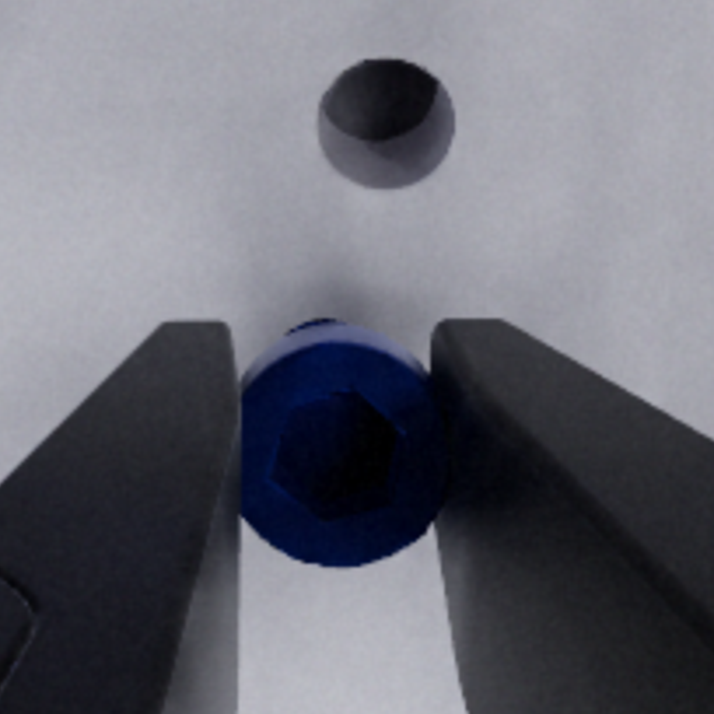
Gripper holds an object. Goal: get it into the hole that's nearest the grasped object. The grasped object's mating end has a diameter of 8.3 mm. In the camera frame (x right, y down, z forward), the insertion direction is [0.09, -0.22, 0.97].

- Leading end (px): (325, 375)
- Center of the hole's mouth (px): (385, 124)
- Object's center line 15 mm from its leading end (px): (333, 414)
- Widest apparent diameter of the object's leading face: 118 px
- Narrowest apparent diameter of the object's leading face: 114 px
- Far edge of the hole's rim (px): (392, 188)
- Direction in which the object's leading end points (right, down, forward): [0.07, -0.01, 1.00]
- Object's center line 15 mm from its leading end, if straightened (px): (329, 463)
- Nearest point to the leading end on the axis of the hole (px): (386, 129)
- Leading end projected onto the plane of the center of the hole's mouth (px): (325, 368)

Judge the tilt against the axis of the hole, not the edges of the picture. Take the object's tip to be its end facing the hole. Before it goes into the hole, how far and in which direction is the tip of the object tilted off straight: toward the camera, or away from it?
12° away from the camera

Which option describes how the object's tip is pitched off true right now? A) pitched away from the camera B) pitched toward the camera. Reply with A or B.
A

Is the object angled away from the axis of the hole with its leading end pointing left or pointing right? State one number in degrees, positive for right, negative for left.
-2

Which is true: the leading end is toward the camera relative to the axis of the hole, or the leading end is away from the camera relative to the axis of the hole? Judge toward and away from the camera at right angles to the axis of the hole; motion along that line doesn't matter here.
Away

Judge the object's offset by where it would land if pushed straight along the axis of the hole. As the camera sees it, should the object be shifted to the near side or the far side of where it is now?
the near side
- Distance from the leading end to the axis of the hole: 18.3 mm
